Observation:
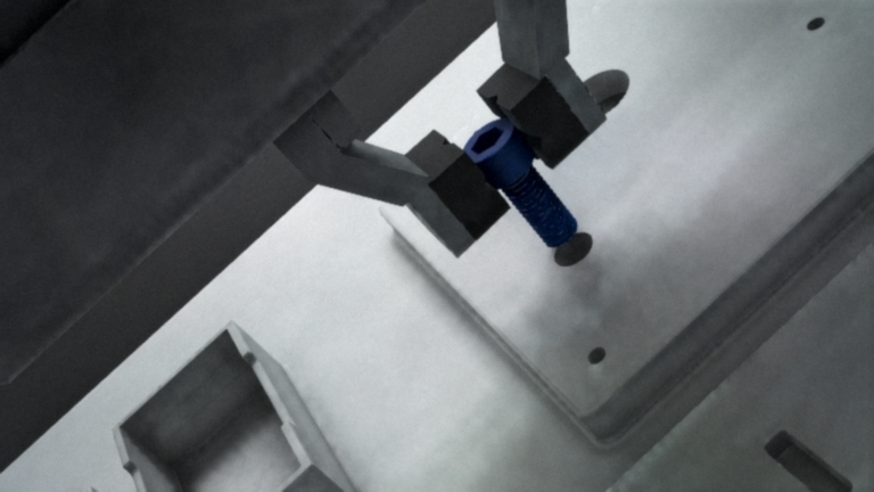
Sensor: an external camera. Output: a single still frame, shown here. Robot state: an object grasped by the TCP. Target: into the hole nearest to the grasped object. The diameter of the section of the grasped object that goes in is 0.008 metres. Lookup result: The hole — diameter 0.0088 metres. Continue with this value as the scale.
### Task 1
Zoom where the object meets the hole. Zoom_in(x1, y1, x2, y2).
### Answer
zoom_in(490, 100, 670, 280)
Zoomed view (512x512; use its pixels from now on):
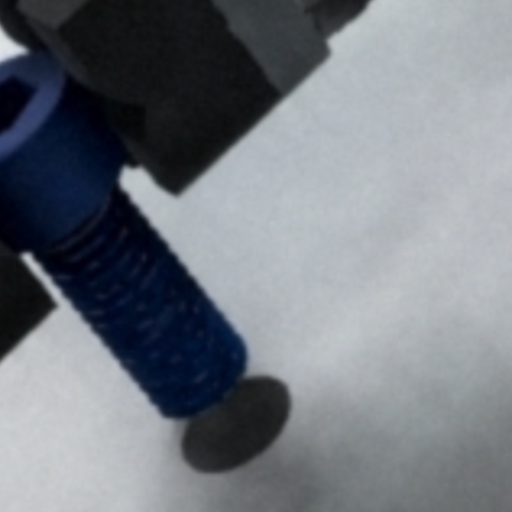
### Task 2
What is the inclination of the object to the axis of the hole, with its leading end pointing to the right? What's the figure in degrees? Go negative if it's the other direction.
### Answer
+0.7
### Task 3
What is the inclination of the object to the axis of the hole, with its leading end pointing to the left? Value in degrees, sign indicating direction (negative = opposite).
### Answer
-0.7
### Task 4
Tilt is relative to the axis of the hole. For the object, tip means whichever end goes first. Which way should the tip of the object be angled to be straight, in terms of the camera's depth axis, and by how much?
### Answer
Away from the camera, 2.7°
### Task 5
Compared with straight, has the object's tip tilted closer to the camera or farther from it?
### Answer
Closer to the camera.
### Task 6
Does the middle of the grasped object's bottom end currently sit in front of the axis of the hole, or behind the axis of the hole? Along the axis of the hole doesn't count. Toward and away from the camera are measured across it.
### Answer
Behind
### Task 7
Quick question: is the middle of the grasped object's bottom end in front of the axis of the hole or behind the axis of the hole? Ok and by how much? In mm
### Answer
3.4 mm behind
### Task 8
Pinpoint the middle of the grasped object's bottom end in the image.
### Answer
[204, 380]
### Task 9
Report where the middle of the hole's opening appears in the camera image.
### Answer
[235, 423]
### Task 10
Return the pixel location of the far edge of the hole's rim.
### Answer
[213, 395]
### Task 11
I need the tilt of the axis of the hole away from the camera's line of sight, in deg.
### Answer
53.3
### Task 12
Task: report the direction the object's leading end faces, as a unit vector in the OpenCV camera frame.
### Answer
[0.58, 0.65, 0.49]
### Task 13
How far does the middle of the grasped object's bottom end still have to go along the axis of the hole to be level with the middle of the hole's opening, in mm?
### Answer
2.2 mm
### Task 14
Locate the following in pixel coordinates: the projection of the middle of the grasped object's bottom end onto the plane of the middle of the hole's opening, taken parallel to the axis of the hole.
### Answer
[220, 400]
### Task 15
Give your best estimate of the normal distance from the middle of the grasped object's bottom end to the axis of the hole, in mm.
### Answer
3.4
